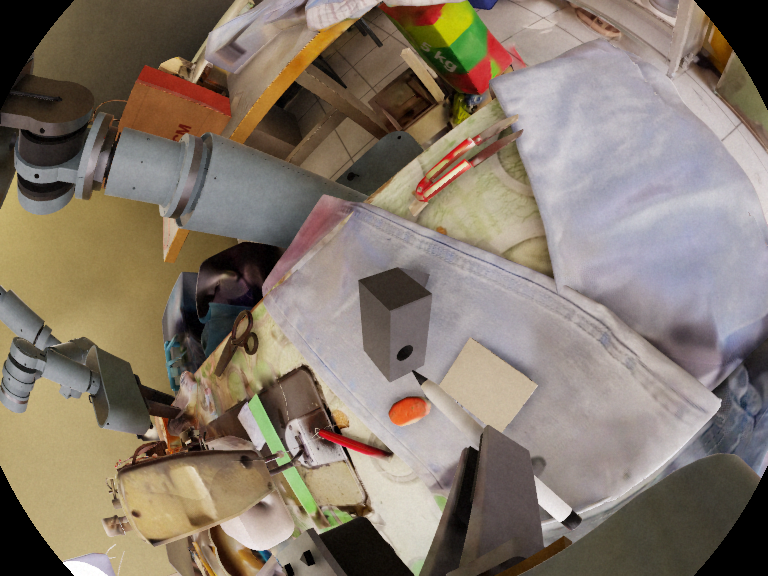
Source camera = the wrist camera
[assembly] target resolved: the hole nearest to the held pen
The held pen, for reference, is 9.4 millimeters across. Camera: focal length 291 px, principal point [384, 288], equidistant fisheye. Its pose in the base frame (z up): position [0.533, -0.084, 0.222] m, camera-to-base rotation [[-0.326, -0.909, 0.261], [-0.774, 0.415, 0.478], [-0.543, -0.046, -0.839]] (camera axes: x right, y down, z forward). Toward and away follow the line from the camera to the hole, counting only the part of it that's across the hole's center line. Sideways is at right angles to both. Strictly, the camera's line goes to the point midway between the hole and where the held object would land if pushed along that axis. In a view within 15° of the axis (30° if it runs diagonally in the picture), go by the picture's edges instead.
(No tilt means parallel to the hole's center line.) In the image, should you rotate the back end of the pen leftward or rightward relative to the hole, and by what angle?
Leftward, 2°

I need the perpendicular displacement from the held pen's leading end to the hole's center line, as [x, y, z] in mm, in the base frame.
[1.4, -3.0, -2.1]

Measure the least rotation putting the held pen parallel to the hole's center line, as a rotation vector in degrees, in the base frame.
[-5, 8, 3]

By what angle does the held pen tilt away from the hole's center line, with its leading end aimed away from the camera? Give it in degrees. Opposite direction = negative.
-9

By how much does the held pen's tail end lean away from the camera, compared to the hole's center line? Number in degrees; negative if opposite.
9

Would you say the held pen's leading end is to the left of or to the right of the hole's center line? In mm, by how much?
3.9 mm left

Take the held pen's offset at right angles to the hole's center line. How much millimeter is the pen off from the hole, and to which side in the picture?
3.9 mm to the left

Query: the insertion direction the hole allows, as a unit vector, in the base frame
[0.79, 0.55, -0.29]
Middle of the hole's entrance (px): [404, 353]
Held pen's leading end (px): [411, 369]
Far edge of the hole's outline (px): [408, 357]
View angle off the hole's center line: 57 deg
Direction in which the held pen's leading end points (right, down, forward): [-0.61, -0.54, 0.58]
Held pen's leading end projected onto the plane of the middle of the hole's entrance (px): [400, 357]
